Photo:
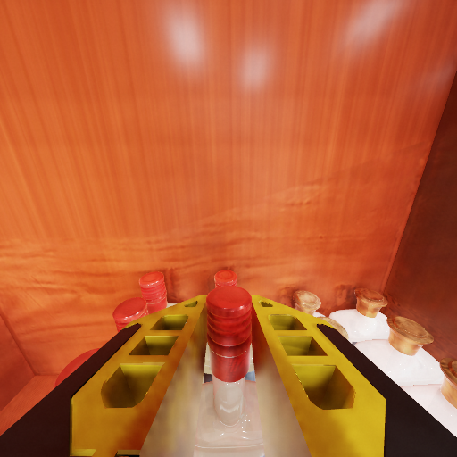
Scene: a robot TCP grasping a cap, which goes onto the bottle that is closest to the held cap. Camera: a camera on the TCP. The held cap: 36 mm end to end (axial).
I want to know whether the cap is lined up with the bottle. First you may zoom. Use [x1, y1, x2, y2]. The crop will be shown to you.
[160, 240, 330, 410]
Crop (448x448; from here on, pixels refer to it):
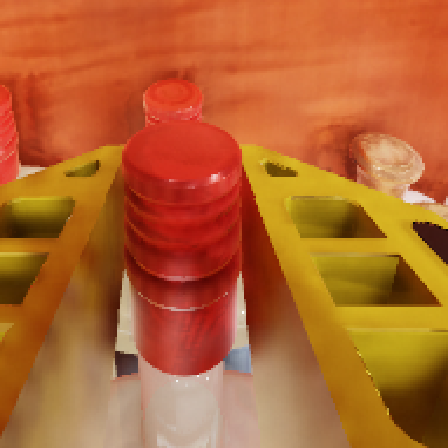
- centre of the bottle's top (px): (180, 333)
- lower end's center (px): (184, 322)
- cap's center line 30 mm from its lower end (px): (182, 178)
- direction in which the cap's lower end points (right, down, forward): [0.01, 0.99, 0.12]
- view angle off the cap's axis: 43.4°
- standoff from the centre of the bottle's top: 9.1 mm
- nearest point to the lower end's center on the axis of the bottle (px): (179, 302)
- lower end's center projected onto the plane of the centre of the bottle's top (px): (184, 353)
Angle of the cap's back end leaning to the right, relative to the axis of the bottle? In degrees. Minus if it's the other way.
+0.6
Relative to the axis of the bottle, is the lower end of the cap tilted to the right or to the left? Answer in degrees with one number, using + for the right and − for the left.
-0.6
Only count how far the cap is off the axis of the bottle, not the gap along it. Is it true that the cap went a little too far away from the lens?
No
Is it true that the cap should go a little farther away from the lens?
Yes
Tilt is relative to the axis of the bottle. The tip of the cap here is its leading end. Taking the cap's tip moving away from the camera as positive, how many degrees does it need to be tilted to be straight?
10.9°
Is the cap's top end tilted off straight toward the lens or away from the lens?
Away from the lens, 10.9 degrees.
